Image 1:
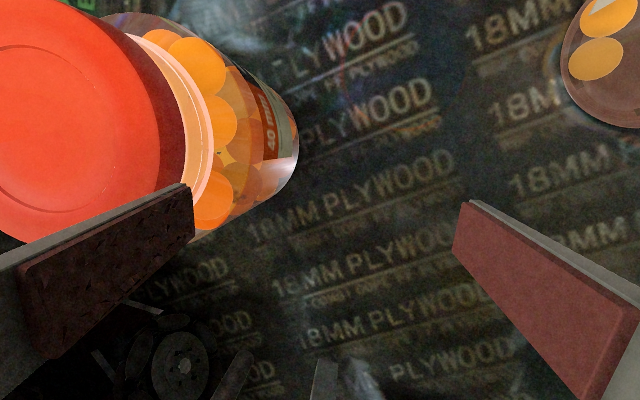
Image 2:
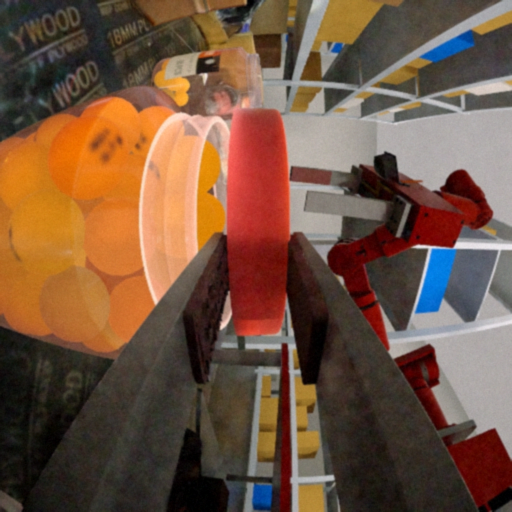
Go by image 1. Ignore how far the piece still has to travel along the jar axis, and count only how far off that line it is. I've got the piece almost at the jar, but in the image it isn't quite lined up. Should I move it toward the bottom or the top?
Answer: bottom
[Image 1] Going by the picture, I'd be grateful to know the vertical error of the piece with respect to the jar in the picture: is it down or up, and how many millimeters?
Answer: Up, 1.3 mm
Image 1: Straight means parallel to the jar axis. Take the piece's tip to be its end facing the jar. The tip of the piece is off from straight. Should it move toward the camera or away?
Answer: toward
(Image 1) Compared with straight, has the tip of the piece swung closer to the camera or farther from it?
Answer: farther
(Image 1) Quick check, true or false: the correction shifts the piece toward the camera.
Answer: True
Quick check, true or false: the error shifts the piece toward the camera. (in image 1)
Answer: False
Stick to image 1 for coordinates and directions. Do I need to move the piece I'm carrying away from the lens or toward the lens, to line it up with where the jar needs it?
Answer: I need to move it toward the lens.
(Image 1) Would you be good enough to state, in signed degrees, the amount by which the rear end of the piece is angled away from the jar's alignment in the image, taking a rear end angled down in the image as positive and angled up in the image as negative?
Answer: +2°
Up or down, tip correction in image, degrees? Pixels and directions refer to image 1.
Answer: Down 2°
